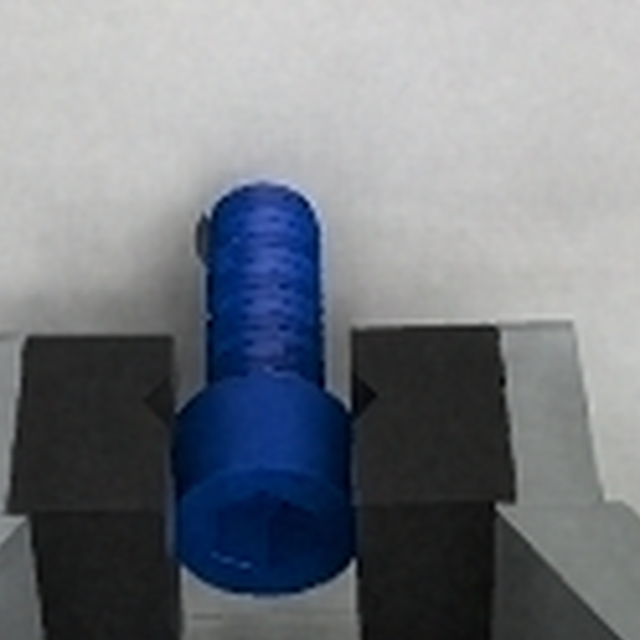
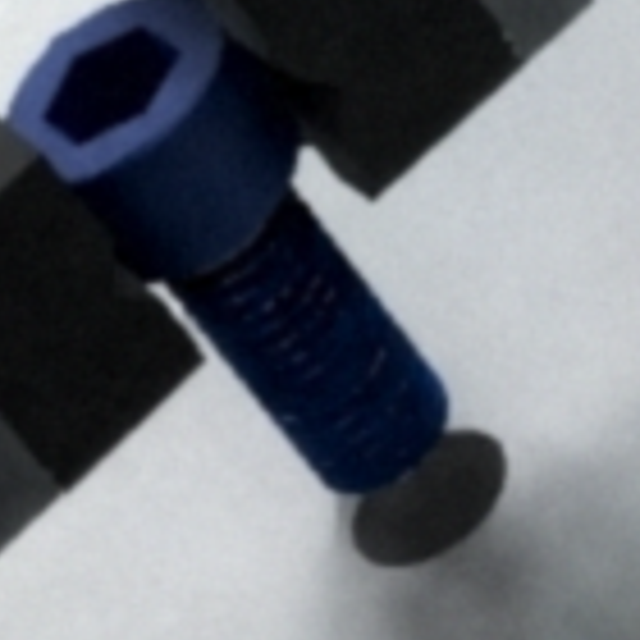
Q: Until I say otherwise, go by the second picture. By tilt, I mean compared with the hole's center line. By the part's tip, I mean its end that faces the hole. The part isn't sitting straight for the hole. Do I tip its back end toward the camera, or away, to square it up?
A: Away
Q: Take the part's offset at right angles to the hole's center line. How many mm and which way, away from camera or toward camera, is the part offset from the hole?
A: 3.4 mm away from the camera.
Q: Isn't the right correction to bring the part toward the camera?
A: Yes
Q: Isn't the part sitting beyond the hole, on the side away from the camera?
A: Yes
